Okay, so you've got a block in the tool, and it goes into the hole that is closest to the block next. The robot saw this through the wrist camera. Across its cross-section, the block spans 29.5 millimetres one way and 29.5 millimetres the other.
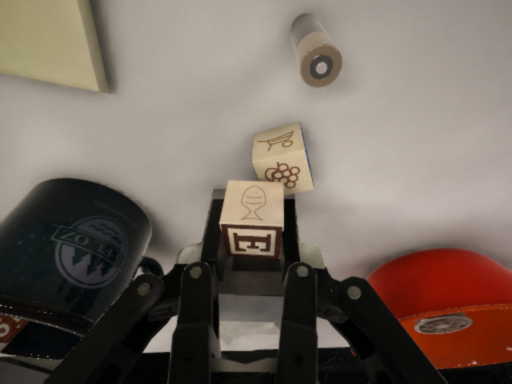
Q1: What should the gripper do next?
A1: It's lined up and straight, so slide it straight in.
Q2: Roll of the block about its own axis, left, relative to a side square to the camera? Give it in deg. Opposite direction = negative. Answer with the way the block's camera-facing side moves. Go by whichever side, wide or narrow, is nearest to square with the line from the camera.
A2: 5.3
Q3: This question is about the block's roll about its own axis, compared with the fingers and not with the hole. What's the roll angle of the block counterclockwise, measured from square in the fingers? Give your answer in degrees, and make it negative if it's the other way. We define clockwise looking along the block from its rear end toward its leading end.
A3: -1.8
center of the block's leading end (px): (254, 235)
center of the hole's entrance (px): (255, 247)
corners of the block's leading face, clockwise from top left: (232, 214), (280, 216), (280, 260), (225, 257)
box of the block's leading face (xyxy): [225, 214, 280, 260]
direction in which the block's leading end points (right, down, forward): [0.01, 0.70, 0.71]
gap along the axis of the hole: 11.4 mm
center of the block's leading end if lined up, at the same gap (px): (255, 236)
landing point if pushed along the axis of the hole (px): (255, 246)
